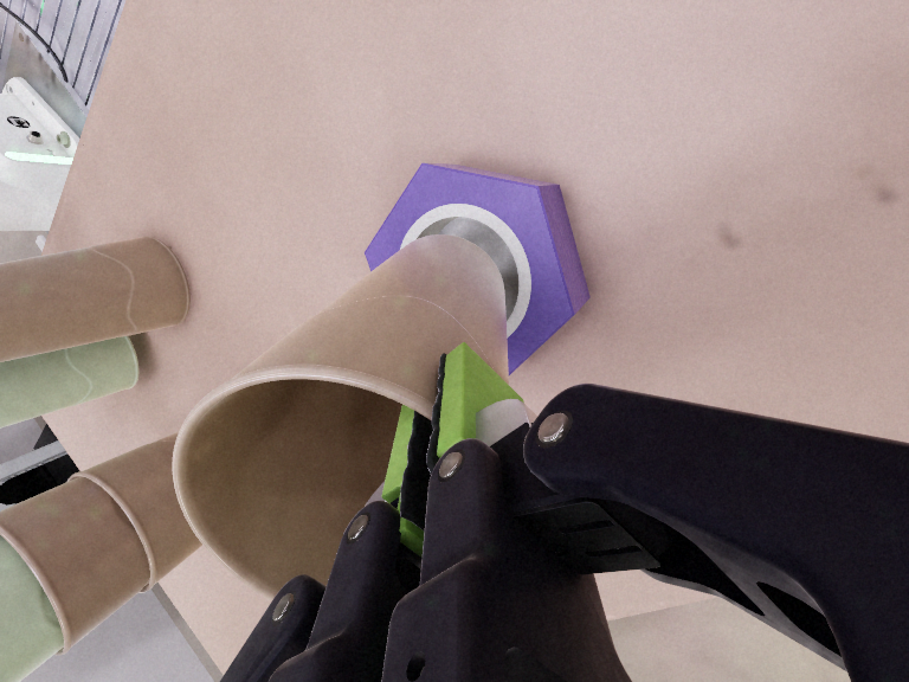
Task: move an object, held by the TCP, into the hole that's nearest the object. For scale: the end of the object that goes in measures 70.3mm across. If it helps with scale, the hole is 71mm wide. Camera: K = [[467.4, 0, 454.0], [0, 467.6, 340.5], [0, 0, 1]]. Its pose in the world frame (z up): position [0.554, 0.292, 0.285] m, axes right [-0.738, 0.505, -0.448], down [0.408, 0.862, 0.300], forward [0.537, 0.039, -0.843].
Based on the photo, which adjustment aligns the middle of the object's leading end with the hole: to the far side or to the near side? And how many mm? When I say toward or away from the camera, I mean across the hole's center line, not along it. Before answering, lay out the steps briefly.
Leading end at (444, 293), hole at (459, 280)
Gap along the axis ≈ 12.3 mm
Pushed straight in, it lands at (454, 288)
Its miss has a component of 7.6 px to the far side
Scale that way ≈ 1.53 px/mm
Offset = 7.6 / 1.53 = 5.0 mm
So: 5.0 mm to the near side
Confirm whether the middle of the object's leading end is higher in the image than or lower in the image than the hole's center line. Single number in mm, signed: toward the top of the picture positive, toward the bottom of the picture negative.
-2.9
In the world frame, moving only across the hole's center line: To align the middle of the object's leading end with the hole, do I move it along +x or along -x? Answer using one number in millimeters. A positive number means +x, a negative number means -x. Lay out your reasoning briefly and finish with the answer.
Move toward the bottom of the picture ≈ -2.9 mm, along [0.13, 0.99, 0.00]
Move to the far side ≈ -5.0 mm, along [0.99, -0.13, 0.00]
x: -2.9 × 0.13 + -5.0 × 0.99 = -5.3 mm
So: -5.3
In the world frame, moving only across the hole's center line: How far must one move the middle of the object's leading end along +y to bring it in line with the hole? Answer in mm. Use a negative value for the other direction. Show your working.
Move toward the bottom of the picture ≈ -2.9 mm, along [0.13, 0.99, 0.00]
Move to the far side ≈ -5.0 mm, along [0.99, -0.13, 0.00]
y: -2.9 × 0.99 + -5.0 × -0.13 = -2.2 mm
So: -2.2
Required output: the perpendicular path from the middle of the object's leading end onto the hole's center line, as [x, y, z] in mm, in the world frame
[-5.3, -2.2, 0.0]
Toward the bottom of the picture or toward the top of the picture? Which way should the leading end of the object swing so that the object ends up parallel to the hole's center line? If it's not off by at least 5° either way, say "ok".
down
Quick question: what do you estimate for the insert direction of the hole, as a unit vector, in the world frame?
[0.00, 0.00, -1.00]
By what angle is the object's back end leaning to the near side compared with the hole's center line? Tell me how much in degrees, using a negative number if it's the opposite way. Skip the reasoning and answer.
13
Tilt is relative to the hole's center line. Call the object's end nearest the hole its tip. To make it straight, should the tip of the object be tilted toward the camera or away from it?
The tip should be tilted 13° toward the camera.
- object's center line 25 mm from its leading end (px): (436, 311)
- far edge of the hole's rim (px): (412, 302)
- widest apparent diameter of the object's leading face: 120 px
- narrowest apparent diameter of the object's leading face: 110 px
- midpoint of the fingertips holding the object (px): (465, 394)
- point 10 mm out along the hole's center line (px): (451, 284)
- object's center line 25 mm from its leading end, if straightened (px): (421, 303)
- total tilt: 19°
